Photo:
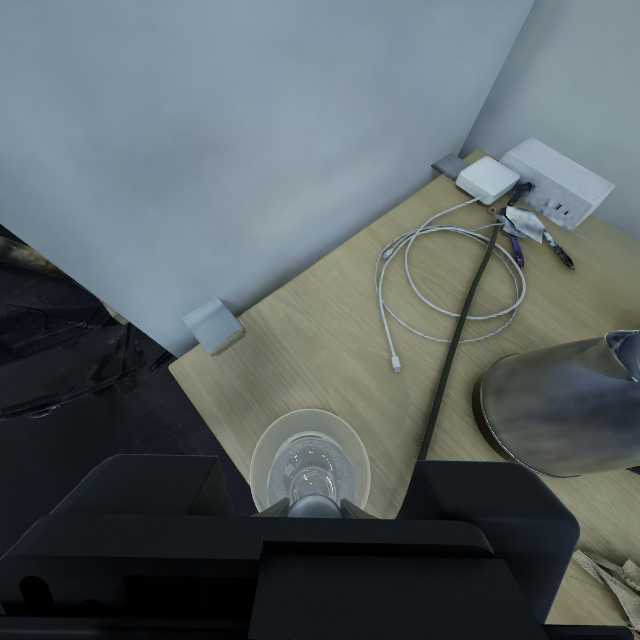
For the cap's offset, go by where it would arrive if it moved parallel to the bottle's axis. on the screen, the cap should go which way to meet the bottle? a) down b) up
b
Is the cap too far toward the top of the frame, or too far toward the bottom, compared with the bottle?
Too far toward the bottom
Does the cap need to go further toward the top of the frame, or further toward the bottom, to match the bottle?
Further toward the top
